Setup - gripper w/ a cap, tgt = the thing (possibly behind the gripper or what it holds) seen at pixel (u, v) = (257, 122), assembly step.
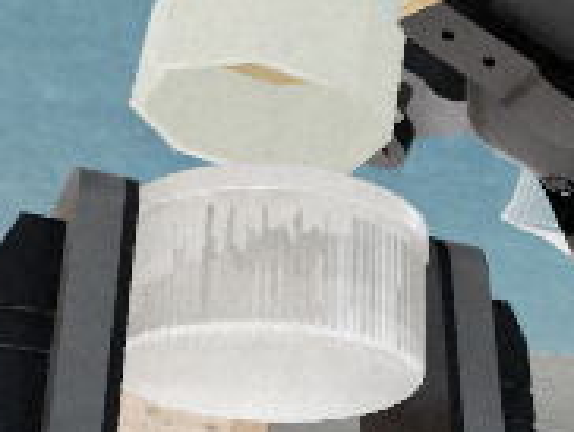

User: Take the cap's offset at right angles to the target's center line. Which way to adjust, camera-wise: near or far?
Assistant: Near.
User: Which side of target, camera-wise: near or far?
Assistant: Far.
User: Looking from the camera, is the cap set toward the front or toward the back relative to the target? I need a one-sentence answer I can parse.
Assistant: It is set toward the back.
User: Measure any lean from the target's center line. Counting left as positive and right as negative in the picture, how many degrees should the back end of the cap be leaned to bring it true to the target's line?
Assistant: 7°
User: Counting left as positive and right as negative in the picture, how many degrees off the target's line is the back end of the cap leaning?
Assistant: -7°
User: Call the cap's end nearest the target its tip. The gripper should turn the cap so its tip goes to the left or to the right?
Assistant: So the tip goes to the right.
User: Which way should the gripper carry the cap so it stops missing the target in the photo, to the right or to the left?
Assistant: It should carry it to the left.
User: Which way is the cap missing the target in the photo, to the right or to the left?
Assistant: It's missing it to the right.
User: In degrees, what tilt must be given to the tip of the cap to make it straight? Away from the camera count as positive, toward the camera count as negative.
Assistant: -3°
